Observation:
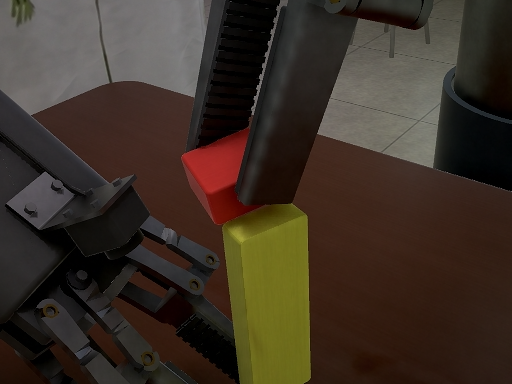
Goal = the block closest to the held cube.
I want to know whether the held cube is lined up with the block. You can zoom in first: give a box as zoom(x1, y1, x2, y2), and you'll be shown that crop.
zoom(100, 60, 350, 310)
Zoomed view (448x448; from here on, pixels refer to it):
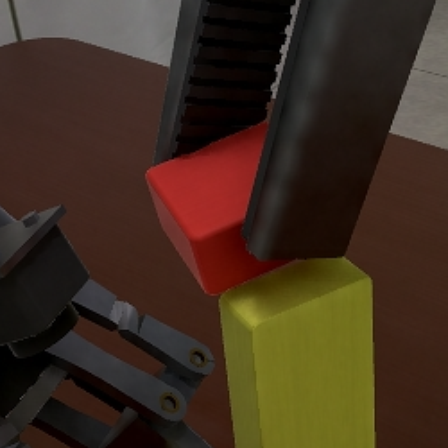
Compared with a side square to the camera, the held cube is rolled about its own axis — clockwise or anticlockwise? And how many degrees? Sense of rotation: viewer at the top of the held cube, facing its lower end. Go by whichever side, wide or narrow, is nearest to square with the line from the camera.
Anticlockwise, 15°
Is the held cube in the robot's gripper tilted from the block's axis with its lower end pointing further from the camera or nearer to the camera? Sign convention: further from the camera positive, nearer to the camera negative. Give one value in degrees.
5
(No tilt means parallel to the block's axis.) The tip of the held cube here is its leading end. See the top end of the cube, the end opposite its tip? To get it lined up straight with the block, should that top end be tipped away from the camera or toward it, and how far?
Away from the camera, 5 degrees.
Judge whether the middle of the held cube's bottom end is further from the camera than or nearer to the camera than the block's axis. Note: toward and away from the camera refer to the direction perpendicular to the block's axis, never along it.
Further
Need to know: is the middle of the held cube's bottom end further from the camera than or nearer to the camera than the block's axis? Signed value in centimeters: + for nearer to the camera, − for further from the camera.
-1.5
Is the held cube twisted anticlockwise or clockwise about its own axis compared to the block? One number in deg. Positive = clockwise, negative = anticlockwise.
8
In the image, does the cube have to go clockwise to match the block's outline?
No.
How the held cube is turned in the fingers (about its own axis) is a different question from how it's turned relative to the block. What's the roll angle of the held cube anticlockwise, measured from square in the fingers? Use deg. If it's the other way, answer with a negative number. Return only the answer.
-7
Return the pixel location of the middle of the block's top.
[295, 283]
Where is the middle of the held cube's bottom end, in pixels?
[248, 233]
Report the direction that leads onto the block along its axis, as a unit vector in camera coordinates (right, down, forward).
[0.05, 0.84, 0.54]
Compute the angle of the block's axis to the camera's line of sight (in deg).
55°
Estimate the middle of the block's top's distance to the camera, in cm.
21.3 cm
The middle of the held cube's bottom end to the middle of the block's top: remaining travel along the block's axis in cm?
0.3 cm
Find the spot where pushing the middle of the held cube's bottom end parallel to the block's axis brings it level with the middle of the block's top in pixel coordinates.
[249, 245]
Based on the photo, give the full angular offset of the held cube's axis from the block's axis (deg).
9°
